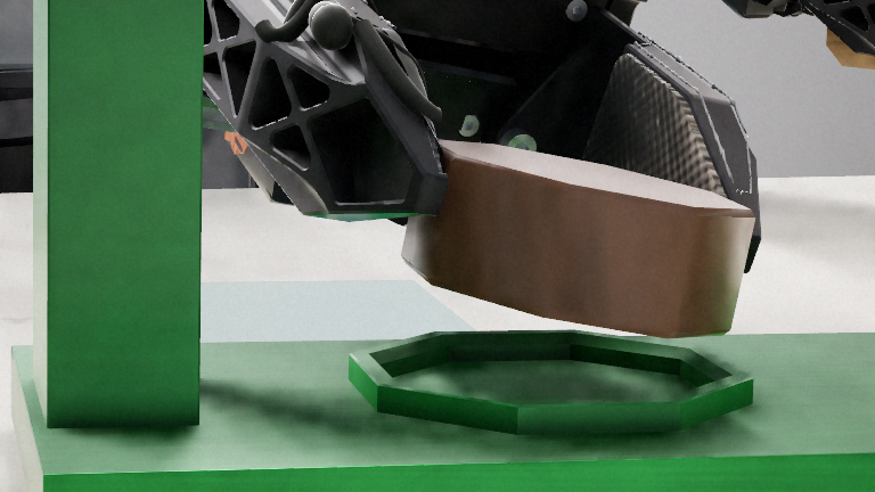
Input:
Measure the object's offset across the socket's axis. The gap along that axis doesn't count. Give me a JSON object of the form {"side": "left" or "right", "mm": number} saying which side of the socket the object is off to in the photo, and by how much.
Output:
{"side": "right", "mm": 2}
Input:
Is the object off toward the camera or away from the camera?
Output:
toward the camera
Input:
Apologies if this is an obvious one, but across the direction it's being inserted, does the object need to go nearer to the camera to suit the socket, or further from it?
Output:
further
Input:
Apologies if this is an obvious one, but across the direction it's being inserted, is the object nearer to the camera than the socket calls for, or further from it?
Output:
nearer
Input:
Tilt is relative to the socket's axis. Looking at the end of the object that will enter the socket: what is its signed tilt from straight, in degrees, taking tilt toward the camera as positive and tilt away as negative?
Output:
2.0°
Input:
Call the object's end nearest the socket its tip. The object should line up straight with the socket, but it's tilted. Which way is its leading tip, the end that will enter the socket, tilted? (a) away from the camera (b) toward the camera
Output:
b
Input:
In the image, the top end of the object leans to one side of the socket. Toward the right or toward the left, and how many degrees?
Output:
Toward the right, 10.1°
